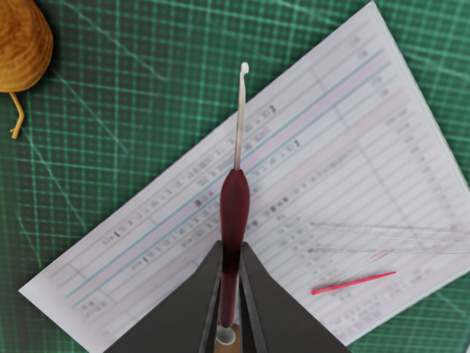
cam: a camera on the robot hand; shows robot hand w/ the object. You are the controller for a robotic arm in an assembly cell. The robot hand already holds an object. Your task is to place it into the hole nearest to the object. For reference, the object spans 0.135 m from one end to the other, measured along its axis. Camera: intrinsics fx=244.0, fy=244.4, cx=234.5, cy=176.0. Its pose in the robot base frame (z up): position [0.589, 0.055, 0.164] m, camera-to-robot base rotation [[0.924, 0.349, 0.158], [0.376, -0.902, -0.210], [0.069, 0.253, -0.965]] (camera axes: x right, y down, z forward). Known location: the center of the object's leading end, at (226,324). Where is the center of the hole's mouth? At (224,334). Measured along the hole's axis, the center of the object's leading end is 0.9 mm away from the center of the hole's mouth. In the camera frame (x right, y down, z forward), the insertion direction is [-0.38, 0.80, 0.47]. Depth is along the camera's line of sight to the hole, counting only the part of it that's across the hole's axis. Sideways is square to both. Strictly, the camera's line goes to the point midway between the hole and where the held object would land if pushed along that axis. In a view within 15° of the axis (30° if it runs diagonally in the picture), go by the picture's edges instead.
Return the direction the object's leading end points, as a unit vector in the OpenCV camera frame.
[-0.06, 0.86, 0.50]
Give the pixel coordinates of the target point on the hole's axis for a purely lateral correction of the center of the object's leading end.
(225,333)
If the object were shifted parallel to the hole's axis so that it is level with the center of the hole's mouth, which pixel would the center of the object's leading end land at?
(225,325)
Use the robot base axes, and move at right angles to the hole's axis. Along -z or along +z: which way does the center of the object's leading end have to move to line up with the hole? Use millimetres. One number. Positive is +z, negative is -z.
+4.5
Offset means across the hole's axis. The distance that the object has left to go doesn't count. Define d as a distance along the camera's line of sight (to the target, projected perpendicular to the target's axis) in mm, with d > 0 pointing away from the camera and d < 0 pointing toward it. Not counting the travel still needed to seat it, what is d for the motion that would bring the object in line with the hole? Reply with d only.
-4.1
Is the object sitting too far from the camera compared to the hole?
Yes
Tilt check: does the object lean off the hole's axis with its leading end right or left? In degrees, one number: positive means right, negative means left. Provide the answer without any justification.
+16
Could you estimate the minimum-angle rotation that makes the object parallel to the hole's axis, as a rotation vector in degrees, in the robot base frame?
[0, 5, -18]
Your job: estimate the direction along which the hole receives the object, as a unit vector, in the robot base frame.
[0.00, -0.96, -0.28]
